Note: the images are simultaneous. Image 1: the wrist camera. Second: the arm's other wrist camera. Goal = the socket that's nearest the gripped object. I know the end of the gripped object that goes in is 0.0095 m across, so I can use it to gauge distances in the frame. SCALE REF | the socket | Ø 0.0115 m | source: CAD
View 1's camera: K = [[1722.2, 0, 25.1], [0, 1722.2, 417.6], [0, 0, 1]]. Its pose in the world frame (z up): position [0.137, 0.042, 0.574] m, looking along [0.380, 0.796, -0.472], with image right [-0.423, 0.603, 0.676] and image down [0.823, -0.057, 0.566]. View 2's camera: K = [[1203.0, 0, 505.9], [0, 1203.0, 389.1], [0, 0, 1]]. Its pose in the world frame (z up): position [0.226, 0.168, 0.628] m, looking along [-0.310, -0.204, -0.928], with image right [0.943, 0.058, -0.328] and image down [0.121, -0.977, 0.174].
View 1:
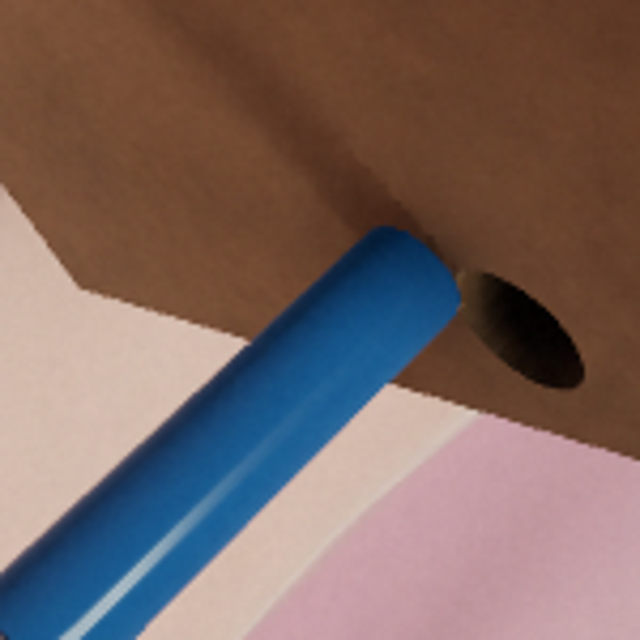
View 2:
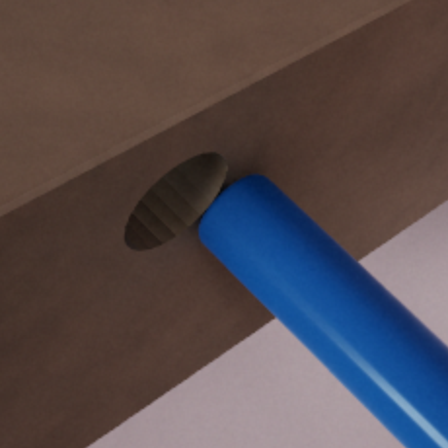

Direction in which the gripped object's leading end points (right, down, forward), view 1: [0.72, -0.67, 0.18]
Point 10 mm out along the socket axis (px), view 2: (254, 280)
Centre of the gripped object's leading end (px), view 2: (228, 204)
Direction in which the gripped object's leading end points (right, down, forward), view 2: [-0.72, -0.69, 0.10]
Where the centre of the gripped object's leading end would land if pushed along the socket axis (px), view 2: (227, 203)
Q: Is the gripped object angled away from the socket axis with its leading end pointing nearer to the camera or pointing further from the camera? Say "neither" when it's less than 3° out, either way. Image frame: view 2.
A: neither
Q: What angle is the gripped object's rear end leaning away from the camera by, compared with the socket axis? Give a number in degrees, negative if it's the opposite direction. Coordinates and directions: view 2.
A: 1
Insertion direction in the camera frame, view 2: [-0.71, -0.70, 0.12]
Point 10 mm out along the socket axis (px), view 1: (423, 427)
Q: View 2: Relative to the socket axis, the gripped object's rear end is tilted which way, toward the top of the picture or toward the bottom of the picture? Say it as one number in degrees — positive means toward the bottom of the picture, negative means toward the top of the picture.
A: -1
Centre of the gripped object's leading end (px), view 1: (419, 265)
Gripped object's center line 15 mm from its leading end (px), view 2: (340, 312)
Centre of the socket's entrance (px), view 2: (176, 202)
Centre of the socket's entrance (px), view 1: (517, 331)
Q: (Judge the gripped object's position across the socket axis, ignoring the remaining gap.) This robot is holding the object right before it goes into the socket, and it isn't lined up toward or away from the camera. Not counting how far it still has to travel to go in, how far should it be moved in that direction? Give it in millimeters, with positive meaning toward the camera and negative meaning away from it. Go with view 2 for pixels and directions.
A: +8 mm
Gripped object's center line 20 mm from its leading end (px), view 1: (228, 450)
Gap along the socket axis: 0 mm
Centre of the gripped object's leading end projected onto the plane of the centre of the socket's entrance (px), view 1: (421, 263)
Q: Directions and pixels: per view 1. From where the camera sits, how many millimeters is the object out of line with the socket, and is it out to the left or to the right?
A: 8 mm, to the left
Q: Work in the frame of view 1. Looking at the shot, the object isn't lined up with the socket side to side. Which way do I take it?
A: Right
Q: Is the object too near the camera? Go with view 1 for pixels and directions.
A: No
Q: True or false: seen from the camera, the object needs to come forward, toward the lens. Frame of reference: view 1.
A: True
